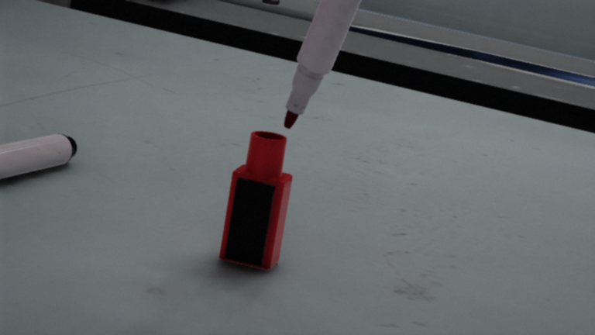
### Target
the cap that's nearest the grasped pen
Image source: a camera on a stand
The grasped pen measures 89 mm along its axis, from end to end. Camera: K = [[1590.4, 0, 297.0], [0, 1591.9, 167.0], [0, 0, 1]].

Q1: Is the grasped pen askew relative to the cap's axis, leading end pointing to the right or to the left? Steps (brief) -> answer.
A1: Leading end at [286, 127]
30 mm back along its center line: [330, 23]
If it were straight, that would be at [306, 11]
The difference has a component of 26.3 px to the right
At about 4.04 px/mm, that's 26.3 / 4.04 = 6.5 mm
Its rear end leans asin(6.5 / 30) = 13° that way, so its leading end points to the left
Answer: Left
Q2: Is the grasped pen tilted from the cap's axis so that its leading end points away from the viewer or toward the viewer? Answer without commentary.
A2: Away
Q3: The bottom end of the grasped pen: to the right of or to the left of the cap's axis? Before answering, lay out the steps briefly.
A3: Leading end at [286, 127], cap at [269, 135]
Gap along the axis ≈ 2.4 mm
Pushed straight in, it lands at [285, 136]
Its miss has a component of 16.3 px to the right
Scale that way ≈ 3.95 px/mm
Offset = 16.3 / 3.95 = 4.1 mm
Answer: Right
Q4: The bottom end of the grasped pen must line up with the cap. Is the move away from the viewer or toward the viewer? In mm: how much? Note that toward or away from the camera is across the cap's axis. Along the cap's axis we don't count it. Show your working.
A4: Leading end at [286, 127], cap at [269, 135]
Gap along the axis ≈ 2.4 mm
Pushed straight in, it lands at [285, 136]
Its miss has a component of 1.6 px away from the viewer
Scale that way ≈ 0.87 px/mm
Offset = 1.6 / 0.87 = 1.8 mm
Answer: 1.8 mm toward
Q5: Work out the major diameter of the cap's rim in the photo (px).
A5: 29
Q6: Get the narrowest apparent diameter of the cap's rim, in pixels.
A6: 6
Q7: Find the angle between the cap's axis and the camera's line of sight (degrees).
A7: 77
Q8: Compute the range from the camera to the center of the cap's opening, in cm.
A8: 40.2 cm
